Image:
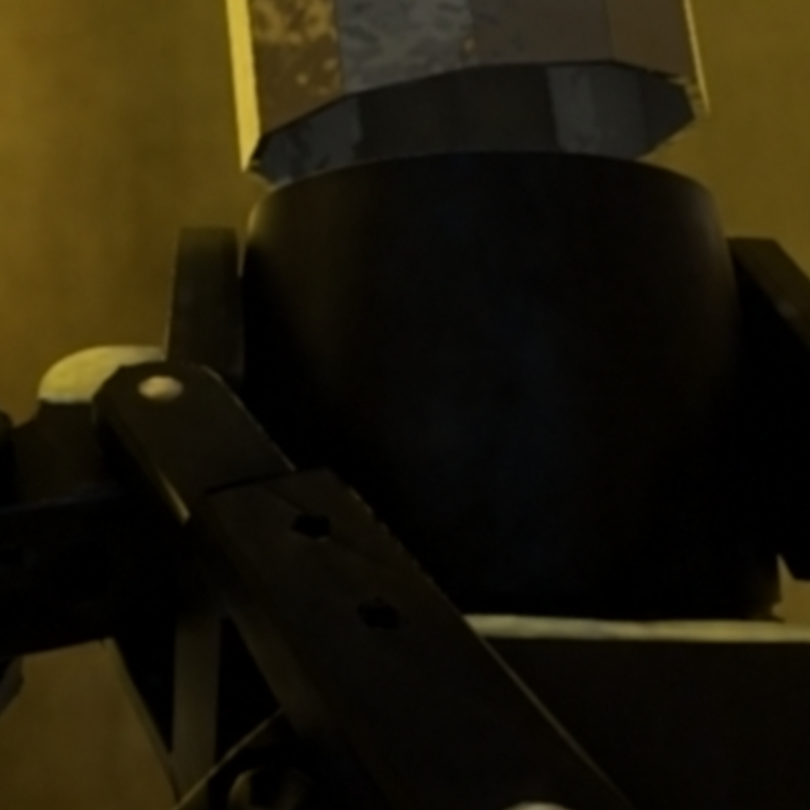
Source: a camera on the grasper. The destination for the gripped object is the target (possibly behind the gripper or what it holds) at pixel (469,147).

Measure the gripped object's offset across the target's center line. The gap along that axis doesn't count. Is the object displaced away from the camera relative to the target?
Yes

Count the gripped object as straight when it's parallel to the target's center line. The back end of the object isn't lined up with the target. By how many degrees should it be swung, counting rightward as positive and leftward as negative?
+6°

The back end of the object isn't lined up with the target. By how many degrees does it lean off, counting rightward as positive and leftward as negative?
-6°

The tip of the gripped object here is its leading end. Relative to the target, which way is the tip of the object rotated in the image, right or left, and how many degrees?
Right, 6 degrees
